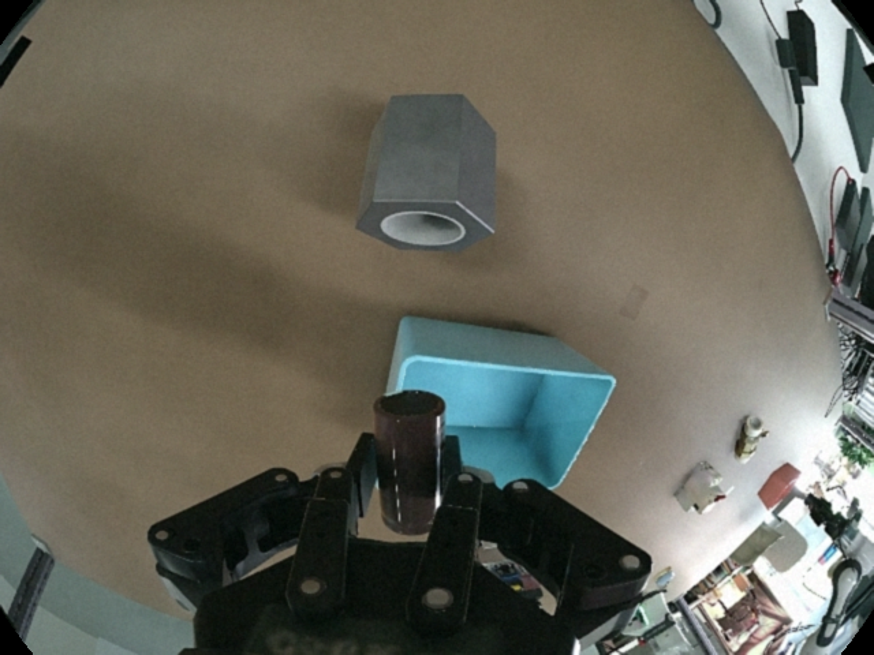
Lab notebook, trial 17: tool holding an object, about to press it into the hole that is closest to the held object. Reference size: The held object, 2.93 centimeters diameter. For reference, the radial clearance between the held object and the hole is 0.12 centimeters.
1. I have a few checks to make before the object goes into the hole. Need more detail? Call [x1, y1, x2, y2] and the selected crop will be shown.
[130, 80, 670, 620]
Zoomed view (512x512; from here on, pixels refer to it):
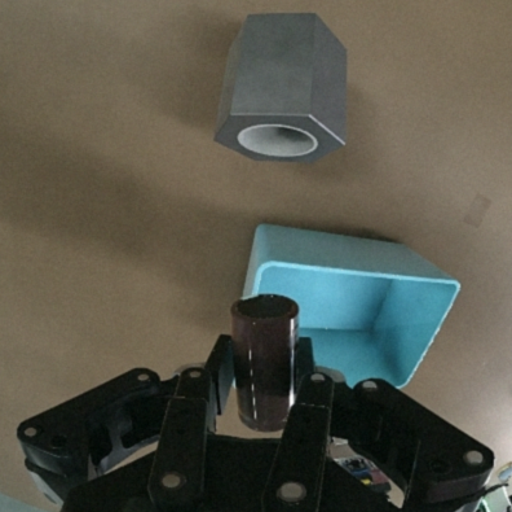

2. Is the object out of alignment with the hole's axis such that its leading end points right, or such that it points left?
Left

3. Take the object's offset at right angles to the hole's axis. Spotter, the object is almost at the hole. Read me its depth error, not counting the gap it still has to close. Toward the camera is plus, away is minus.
-5 mm

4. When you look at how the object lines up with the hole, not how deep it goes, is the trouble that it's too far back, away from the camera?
Yes

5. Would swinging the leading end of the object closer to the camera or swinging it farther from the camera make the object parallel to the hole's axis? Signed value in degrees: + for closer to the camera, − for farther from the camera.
-20

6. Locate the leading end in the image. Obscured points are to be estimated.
[264, 305]

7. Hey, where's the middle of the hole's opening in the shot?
[277, 142]

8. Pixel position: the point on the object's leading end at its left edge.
[229, 305]

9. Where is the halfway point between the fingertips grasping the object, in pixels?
[267, 356]

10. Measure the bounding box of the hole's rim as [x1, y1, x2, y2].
[241, 126, 314, 155]

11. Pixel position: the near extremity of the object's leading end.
[264, 321]

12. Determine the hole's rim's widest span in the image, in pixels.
73

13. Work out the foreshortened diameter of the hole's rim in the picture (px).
28

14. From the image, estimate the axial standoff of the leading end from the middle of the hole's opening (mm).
70

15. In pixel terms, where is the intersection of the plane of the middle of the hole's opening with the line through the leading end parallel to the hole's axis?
[277, 146]

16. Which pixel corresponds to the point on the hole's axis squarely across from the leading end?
[263, 306]
